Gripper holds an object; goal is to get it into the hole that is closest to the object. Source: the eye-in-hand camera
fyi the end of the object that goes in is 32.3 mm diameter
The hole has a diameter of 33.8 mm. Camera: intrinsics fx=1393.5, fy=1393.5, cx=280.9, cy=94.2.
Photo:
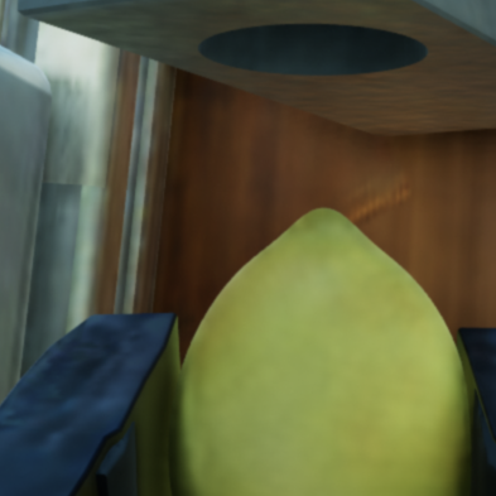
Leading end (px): (324, 209)
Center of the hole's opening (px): (314, 51)
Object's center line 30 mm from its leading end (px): (321, 421)
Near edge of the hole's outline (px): (313, 23)
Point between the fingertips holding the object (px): (320, 390)
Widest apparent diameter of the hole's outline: 229 px
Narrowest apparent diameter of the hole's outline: 52 px
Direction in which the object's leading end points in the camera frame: [0.02, -0.92, 0.39]
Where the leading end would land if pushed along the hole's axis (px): (326, 51)

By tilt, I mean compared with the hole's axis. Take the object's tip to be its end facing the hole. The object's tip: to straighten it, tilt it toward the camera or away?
Toward, by 12.1°.

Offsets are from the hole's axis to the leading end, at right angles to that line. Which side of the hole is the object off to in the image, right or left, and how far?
Right, 2 mm

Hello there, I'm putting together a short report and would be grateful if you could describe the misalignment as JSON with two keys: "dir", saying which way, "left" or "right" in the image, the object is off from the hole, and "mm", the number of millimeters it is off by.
{"dir": "right", "mm": 2}
